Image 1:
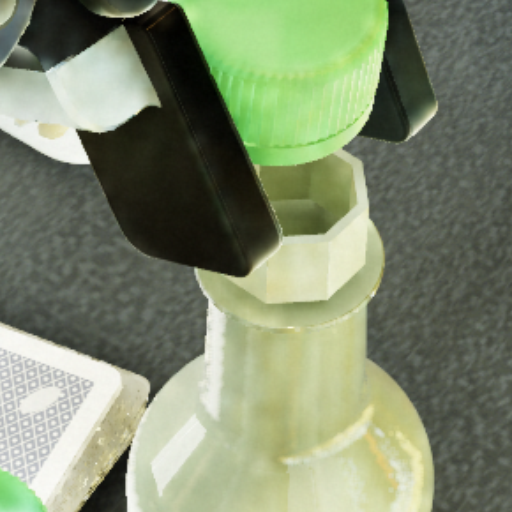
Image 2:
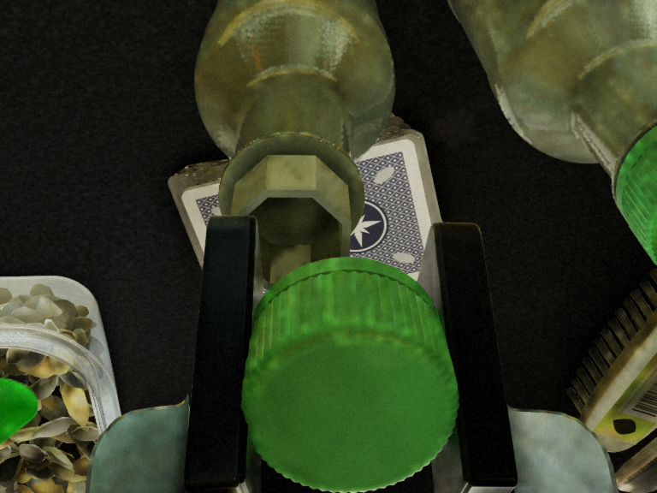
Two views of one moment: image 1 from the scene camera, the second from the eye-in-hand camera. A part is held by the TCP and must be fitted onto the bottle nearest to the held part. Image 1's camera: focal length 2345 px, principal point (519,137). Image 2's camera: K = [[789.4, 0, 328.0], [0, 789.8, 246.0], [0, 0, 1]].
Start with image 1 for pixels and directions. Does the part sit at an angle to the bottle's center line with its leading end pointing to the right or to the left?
Left
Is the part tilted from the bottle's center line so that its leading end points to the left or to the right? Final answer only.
Left
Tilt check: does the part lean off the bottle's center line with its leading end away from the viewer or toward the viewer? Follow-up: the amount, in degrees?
3° away
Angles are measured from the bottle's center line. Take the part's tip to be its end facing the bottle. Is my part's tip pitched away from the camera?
Yes.
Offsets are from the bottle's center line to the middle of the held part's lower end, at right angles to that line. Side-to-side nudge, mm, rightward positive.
3.4 mm
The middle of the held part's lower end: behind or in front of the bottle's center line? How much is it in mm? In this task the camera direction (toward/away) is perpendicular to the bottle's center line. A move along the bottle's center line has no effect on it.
7.4 mm in front
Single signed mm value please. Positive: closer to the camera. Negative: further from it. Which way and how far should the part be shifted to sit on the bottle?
-7.4
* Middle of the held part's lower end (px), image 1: (268,84)
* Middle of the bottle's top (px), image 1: (292,187)
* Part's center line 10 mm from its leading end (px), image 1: (275,29)
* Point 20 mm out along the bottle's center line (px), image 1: (296,82)
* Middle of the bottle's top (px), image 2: (289,242)
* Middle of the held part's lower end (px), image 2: (344,340)
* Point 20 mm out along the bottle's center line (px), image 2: (287,318)
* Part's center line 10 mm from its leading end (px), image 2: (348,387)
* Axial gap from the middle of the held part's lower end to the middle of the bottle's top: 27.1 mm
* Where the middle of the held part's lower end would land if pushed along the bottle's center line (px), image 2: (338,233)
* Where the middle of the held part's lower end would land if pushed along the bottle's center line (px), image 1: (264,228)
